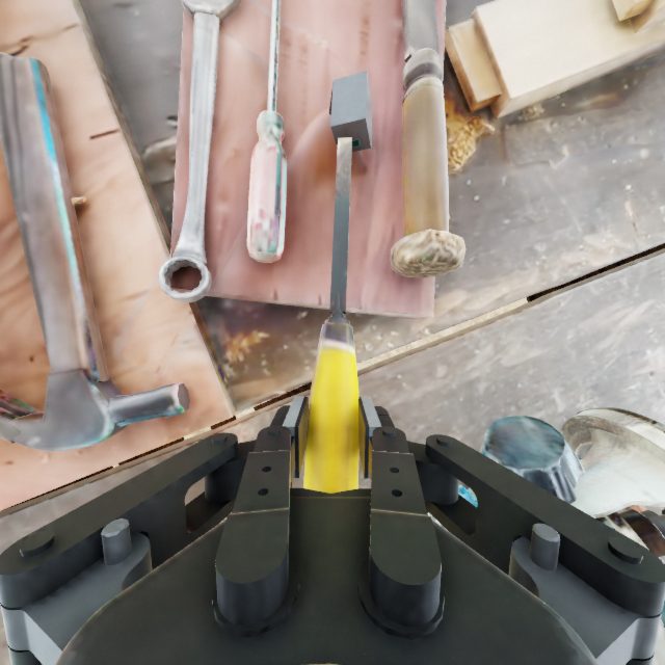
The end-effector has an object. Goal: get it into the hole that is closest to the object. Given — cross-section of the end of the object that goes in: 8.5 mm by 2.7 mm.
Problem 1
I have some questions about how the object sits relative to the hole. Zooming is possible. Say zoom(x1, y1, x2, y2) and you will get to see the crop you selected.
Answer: zoom(290, 80, 400, 190)
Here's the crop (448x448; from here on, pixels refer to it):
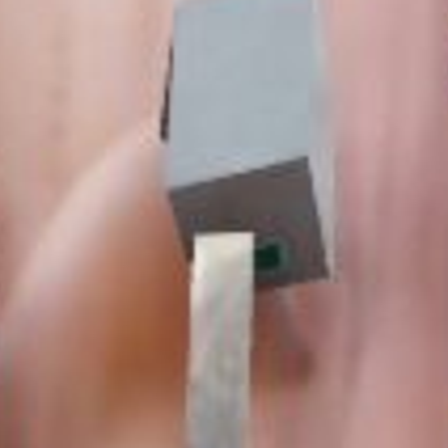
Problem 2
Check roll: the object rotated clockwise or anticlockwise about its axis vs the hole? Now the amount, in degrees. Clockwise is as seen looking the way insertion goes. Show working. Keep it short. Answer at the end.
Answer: Across its leading end, its midline runs from [195, 237] to [253, 234]
Matched to the hole, that would run from [196, 241] to [252, 230]
So it's rolled about 11° clockwise
Answer: 11 degrees clockwise
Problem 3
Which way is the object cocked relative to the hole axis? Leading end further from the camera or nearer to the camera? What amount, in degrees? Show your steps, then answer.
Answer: If it were straight, the object would be seen about 40° from end-on
It's seen about 46° from end-on
Its rear end leans 46 - 40 = 6° further from the camera, so its leading end points nearer to the camera
Answer: 6 degrees nearer
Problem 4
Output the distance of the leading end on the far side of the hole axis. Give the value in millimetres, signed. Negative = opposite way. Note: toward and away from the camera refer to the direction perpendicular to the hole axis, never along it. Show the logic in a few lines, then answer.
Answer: Leading end at [224, 236], hole at [248, 262]
Gap along the axis ≈ 4.1 mm
Pushed straight in, it lands at [225, 214]
Its miss has a component of 47.5 px nearer to the camera
Scale that way ≈ 6.0 px/mm
Offset = 47.5 / 6.0 = 7.9 mm
Answer: -7.9
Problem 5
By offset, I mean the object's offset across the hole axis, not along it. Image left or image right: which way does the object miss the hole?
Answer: Image left
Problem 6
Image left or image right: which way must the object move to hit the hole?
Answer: Image right
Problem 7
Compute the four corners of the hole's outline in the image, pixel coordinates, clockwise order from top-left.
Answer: [214, 258], [277, 244], [282, 267], [221, 280]
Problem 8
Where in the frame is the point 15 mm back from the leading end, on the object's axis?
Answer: [220, 324]
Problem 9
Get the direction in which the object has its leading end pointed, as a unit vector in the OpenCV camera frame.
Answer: [0.04, -0.98, 0.18]
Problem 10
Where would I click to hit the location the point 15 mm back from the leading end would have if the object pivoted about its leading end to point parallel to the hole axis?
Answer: [220, 316]
